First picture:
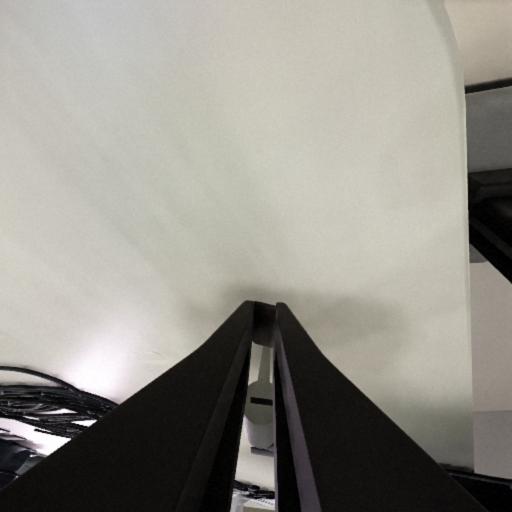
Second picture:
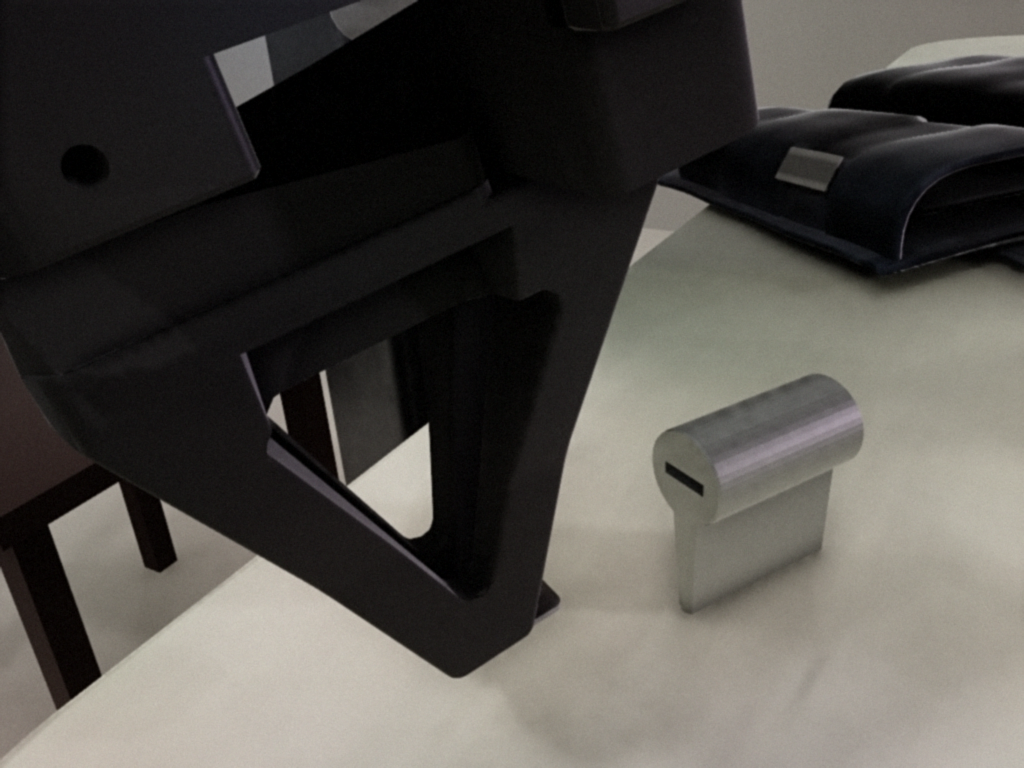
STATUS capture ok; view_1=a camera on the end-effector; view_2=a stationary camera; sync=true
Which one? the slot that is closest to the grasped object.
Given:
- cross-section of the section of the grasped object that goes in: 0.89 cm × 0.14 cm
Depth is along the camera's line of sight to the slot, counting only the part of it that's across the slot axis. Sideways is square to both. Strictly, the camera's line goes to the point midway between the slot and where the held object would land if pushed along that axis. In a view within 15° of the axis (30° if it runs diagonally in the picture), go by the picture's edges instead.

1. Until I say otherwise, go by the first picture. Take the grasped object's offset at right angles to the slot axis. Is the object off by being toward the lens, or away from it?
Away from the lens, 9.3 mm.
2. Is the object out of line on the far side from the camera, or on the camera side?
On the far side from the camera, 9.3 mm.
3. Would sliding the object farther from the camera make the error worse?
Yes
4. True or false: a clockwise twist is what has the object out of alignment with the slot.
True
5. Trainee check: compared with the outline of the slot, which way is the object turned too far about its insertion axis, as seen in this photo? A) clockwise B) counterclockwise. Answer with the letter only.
A
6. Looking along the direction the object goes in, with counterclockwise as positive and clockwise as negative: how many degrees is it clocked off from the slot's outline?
-13°
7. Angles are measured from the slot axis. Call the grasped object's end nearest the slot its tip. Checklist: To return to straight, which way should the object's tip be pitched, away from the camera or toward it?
The tip should be pitched 7° away from the camera.
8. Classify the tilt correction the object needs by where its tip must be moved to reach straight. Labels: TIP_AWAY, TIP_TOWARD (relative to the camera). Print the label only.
TIP_AWAY
